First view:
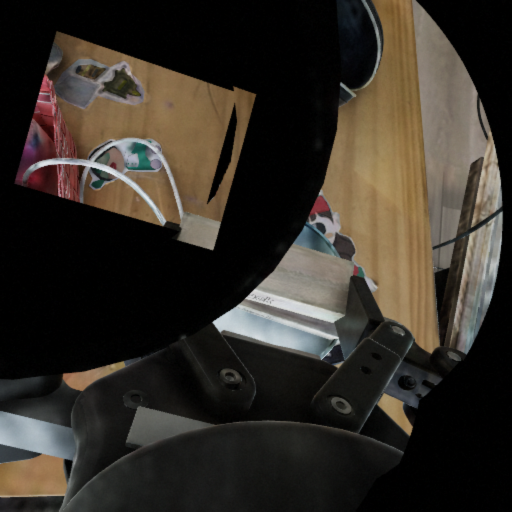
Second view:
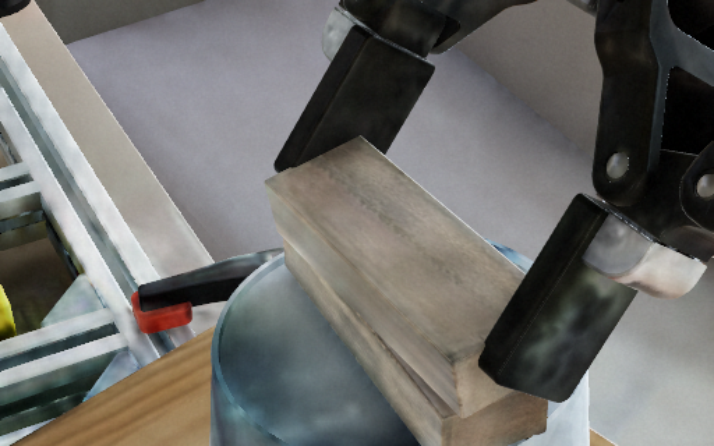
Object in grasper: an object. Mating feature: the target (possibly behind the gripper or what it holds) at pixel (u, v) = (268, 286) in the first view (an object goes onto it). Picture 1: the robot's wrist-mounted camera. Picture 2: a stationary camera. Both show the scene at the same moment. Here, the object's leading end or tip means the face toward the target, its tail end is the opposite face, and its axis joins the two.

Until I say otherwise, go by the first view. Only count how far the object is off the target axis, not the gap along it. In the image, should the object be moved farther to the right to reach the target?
Yes
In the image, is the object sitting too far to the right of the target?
No
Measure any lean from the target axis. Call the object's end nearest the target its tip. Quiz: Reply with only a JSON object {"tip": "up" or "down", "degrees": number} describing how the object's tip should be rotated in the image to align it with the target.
{"tip": "up", "degrees": 7}
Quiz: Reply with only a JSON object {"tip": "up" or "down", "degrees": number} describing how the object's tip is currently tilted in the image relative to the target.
{"tip": "down", "degrees": 7}
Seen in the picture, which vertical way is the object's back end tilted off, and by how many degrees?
Up, 7°
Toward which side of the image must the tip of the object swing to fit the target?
Right
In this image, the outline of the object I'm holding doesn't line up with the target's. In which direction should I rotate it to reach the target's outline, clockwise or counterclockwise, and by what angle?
Clockwise, 4°.
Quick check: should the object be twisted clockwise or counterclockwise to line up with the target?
clockwise
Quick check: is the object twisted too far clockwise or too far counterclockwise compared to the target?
counterclockwise
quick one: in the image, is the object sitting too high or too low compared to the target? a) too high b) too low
a
